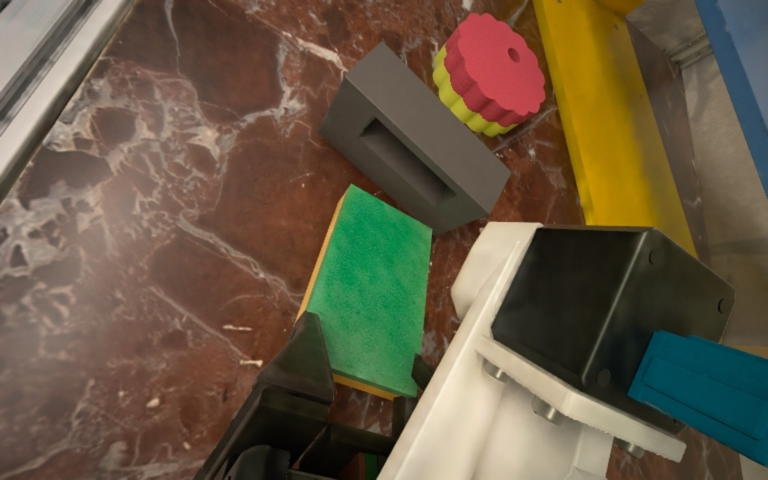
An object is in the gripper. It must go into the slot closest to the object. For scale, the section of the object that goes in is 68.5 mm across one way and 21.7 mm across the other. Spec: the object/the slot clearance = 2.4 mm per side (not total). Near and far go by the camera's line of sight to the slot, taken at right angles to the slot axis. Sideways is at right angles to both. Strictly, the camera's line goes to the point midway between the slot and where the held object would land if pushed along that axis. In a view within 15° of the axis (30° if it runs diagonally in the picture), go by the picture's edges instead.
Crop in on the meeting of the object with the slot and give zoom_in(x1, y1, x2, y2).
zoom_in(180, 70, 560, 450)
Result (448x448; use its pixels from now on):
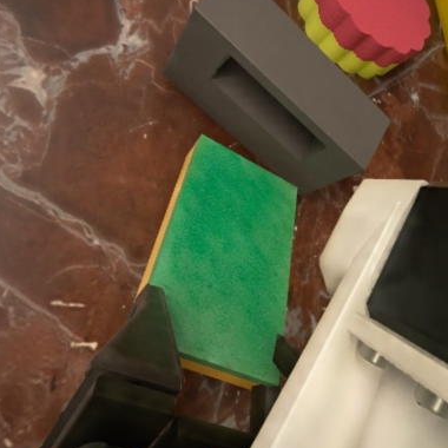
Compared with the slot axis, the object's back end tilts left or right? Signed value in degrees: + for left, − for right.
-16.5
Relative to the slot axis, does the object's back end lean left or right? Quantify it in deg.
right, 16.5°
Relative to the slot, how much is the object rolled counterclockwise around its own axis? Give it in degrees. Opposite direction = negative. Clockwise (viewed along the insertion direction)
+1.4
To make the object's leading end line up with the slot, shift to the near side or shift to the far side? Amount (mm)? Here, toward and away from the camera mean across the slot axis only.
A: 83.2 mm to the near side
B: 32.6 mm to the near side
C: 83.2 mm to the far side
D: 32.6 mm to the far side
B
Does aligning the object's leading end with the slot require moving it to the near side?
yes
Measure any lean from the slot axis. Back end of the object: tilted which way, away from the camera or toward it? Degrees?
Toward the camera, 15.5°
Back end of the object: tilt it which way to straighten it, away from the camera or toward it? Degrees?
Away from the camera, 15.5°
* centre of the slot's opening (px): [267, 112]
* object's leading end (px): [242, 171]
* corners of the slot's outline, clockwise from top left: [227, 52], [327, 146], [300, 161], [208, 78]
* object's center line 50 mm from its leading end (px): [228, 238]
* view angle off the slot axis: 50.9°
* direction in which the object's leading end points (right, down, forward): [0.16, -0.77, 0.62]
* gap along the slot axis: 21.2 mm
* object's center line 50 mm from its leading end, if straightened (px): [197, 234]
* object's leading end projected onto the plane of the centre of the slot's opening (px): [259, 147]
